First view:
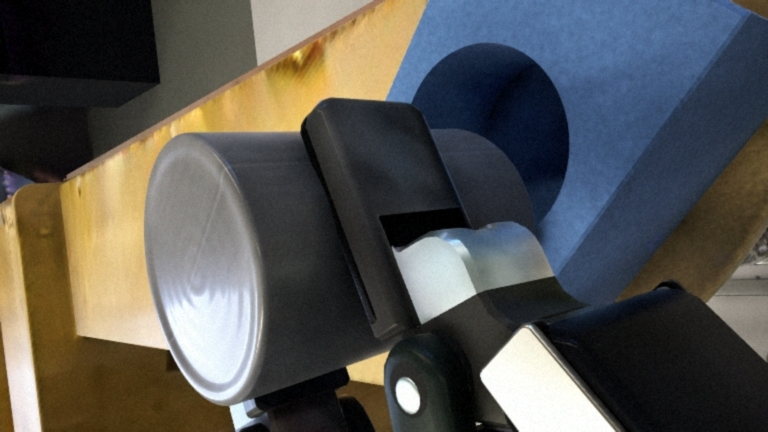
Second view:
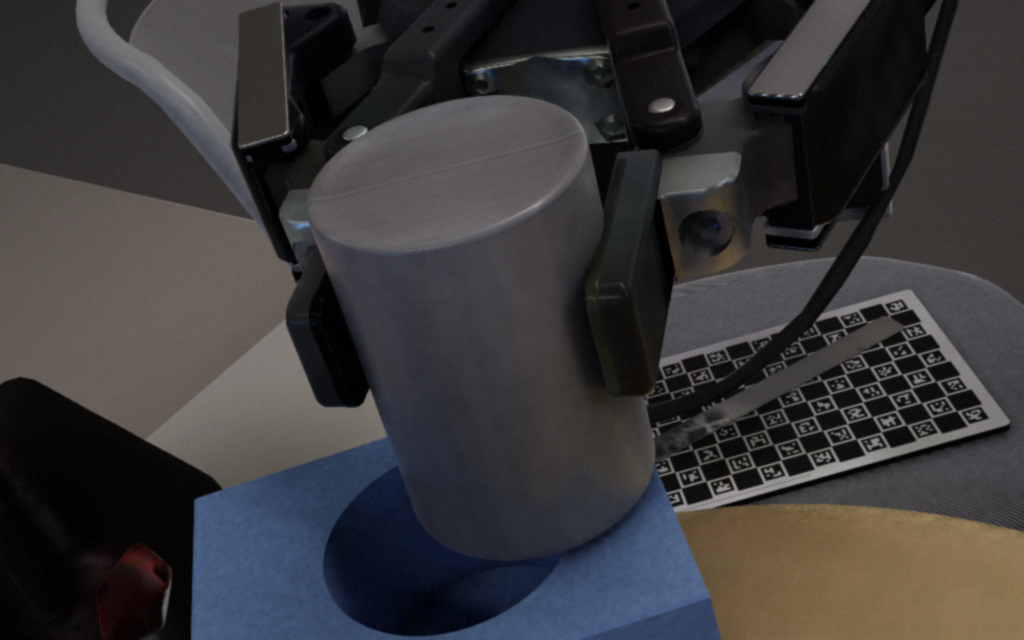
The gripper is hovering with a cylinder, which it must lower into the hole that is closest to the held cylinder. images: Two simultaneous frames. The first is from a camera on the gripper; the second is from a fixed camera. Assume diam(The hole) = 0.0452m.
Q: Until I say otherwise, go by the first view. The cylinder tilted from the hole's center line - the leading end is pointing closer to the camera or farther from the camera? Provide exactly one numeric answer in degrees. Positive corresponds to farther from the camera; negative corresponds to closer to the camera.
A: -1

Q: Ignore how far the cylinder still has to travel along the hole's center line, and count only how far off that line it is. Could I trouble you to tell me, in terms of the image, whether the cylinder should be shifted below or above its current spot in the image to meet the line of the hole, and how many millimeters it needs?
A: Above, 17 mm

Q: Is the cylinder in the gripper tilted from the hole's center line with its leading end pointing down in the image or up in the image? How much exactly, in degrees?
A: Up, 1 deg

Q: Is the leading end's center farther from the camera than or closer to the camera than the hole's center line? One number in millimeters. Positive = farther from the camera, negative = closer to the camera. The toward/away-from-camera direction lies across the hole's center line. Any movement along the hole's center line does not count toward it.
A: 6

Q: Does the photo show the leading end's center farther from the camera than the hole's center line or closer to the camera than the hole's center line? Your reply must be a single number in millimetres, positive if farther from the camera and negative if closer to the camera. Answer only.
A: 6
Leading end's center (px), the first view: x=454, y=224
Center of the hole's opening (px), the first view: x=476, y=146
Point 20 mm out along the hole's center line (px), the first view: x=413, y=148
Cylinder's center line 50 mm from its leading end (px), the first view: x=262, y=258
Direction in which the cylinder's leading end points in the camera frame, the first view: [0.74, -0.11, 0.66]
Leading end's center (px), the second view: x=532, y=470
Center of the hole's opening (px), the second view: x=447, y=532
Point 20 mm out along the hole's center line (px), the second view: x=413, y=446
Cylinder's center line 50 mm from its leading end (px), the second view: x=461, y=232
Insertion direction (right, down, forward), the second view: [0.25, 0.79, 0.56]
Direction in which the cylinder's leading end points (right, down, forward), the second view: [0.23, 0.79, 0.57]
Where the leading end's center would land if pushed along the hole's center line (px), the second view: x=535, y=478
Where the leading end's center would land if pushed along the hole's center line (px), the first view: x=460, y=223
